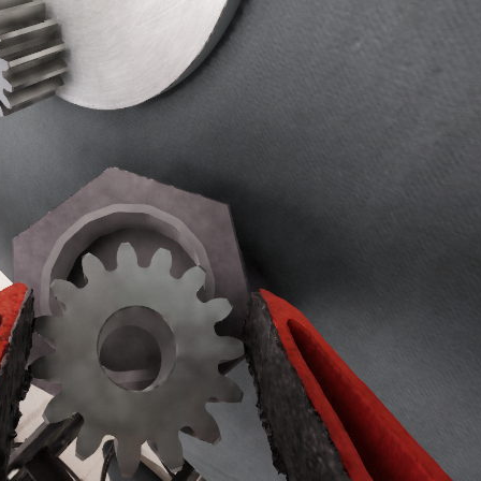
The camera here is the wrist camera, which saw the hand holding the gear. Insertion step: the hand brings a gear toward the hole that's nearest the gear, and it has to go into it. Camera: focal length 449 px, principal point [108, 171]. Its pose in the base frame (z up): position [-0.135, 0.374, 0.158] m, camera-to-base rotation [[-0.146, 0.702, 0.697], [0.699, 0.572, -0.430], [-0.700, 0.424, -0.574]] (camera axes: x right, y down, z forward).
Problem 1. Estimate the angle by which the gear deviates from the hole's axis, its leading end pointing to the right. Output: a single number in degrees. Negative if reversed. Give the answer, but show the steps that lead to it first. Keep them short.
Leading end at [130, 357]
20 mm back along its center line: [135, 349]
If it were straight, that would be at [115, 351]
The difference has a component of 19.4 px to the right
At about 4.84 px/mm, that's 19.4 / 4.84 = 4.0 mm
Its tail end leans asin(4.0 / 20) = 12° that way, so its leading end points to the left
Answer: -12

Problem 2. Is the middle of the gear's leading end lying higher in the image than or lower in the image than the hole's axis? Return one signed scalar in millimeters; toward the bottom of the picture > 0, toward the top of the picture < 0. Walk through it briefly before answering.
Leading end at [130, 357], hole at [124, 285]
Gap along the axis ≈ 7.9 mm
Pushed straight in, it lands at [134, 359]
Its miss has a component of 74.4 px toward the bottom of the picture
Scale that way ≈ 3.89 px/mm
Offset = 74.4 / 3.89 = 19.1 mm
Answer: 19.1

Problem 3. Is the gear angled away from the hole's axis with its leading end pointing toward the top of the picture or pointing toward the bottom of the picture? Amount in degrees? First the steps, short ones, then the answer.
Leading end at [130, 357]
20 mm back along its center line: [135, 349]
If it were straight, that would be at [115, 351]
The difference has a component of 1.9 px toward the top of the picture
At about 5.26 px/mm, that's 1.9 / 5.26 = 0.4 mm
Its tail end leans asin(0.4 / 20) = 1° that way, so its leading end points toward the bottom of the picture
Answer: Down, 1°

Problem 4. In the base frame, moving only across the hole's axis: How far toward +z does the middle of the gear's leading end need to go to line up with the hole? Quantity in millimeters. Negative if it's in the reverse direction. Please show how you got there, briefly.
Move to the right ≈ -2.5 mm, along [-0.32, 0.71, -0.62]
Move toward the bottom of the picture ≈ -19.1 mm, along [0.33, 0.70, 0.63]
z: -2.5 × -0.62 + -19.1 × 0.63 = -10.5 mm
Answer: -10.5

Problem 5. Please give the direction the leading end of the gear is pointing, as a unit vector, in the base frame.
[0.94, -0.13, -0.31]

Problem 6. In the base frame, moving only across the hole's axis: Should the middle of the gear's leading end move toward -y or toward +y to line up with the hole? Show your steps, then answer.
Move to the right ≈ -2.5 mm, along [-0.32, 0.71, -0.62]
Move toward the bottom of the picture ≈ -19.1 mm, along [0.33, 0.70, 0.63]
y: -2.5 × 0.71 + -19.1 × 0.7 = -15.1 mm
Answer: -y

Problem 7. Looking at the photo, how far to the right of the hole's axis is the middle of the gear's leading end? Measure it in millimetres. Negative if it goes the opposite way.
2.5

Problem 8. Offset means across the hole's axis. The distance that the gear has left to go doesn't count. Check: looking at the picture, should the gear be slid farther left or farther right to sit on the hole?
Farther left

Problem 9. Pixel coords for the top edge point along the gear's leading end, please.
[128, 271]

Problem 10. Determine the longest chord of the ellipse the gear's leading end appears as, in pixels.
188 px

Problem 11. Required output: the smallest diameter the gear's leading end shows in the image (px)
172 px

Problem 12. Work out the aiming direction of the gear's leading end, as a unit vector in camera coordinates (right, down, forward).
[-0.01, 0.45, 0.89]

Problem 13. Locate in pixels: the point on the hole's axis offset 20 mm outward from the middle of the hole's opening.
[110, 268]

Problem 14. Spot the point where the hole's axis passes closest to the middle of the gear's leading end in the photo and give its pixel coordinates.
[119, 279]
